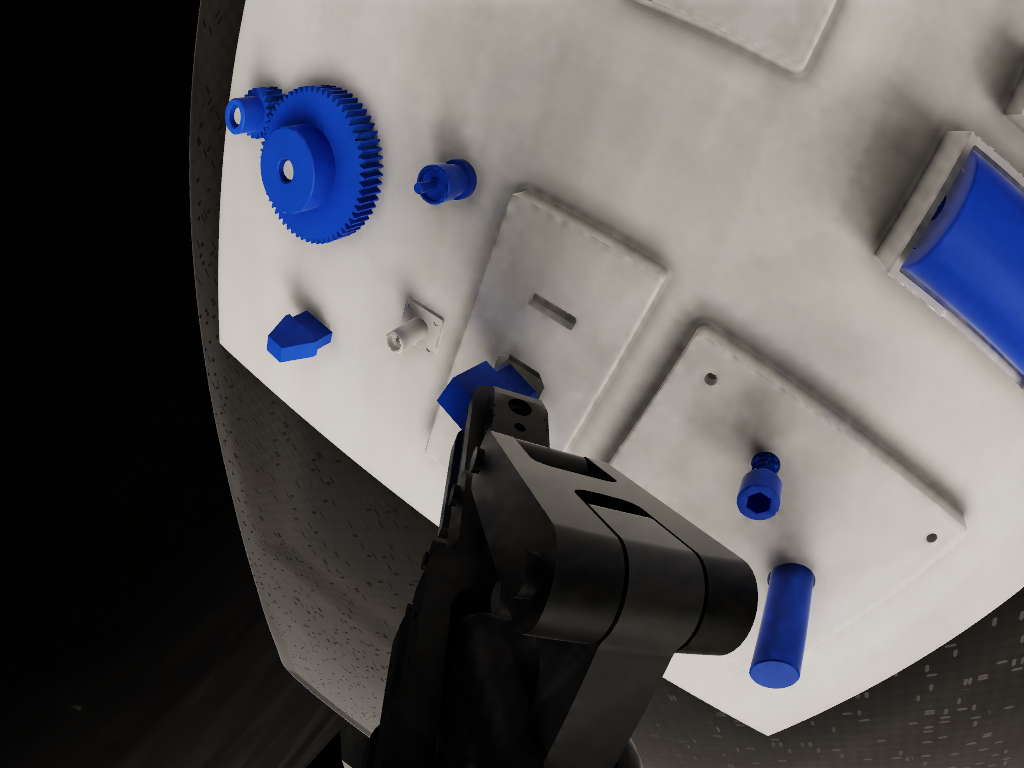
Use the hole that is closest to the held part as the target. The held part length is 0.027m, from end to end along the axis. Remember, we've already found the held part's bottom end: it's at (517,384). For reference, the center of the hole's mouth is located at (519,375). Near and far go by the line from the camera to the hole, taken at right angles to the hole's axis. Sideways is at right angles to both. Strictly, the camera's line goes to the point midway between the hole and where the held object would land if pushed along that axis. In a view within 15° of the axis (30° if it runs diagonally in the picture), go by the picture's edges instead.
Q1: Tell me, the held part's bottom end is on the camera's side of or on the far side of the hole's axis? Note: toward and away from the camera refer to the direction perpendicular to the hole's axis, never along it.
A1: far side

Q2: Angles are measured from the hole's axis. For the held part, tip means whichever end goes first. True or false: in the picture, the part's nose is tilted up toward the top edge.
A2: False

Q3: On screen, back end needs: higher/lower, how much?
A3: Lower, 7°
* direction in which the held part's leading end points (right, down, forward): [0.55, -0.34, 0.77]
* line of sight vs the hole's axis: 39 deg
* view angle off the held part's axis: 40 deg
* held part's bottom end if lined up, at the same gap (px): (517,377)
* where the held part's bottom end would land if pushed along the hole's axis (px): (519,382)
